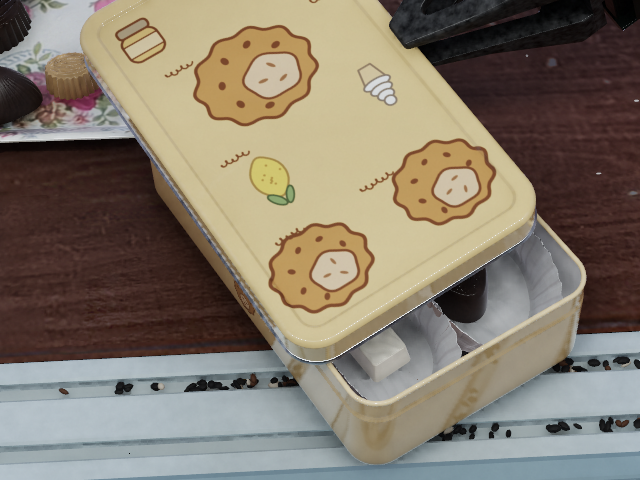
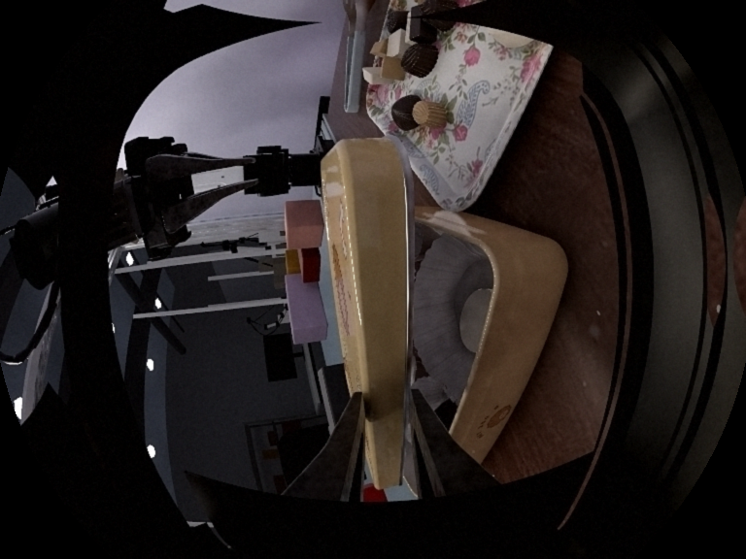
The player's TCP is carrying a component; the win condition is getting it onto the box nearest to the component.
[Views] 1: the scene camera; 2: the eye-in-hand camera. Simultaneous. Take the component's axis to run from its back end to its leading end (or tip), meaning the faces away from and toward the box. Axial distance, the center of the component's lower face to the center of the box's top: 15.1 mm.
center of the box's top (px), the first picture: [355, 190]
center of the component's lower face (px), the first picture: [301, 132]
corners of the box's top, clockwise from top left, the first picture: [130, 107], [346, 2], [601, 281], [366, 418]
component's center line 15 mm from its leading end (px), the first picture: [298, 113]
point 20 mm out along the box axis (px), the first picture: [355, 161]
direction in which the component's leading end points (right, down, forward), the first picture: [0.08, 0.46, 0.88]
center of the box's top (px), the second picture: [399, 371]
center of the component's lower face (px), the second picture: [373, 330]
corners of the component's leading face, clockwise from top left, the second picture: [344, 155], [412, 126], [402, 492], [363, 377]
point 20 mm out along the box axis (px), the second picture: [369, 378]
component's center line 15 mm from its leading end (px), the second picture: [347, 335]
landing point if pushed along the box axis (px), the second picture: [397, 326]
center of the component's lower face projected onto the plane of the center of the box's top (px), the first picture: [302, 154]
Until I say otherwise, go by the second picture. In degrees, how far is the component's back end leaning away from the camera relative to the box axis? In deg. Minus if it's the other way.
+9
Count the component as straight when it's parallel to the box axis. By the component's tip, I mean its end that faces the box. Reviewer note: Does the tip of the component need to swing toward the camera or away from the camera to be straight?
The tip needs to swing 9° away from the camera.
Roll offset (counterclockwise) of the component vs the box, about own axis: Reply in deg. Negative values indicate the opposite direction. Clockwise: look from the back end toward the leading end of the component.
0
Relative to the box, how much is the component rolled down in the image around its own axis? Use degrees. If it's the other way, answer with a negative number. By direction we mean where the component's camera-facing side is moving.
0
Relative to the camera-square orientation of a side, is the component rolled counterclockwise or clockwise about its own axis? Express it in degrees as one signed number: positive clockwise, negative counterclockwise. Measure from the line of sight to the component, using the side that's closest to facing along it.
+36
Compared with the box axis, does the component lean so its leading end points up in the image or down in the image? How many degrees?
down, 1°
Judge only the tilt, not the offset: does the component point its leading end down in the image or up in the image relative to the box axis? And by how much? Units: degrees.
down, 1°
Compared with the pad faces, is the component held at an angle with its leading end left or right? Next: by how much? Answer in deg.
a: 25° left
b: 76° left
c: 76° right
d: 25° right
c
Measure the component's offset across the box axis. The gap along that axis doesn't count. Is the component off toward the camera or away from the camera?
toward the camera
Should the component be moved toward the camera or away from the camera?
away from the camera
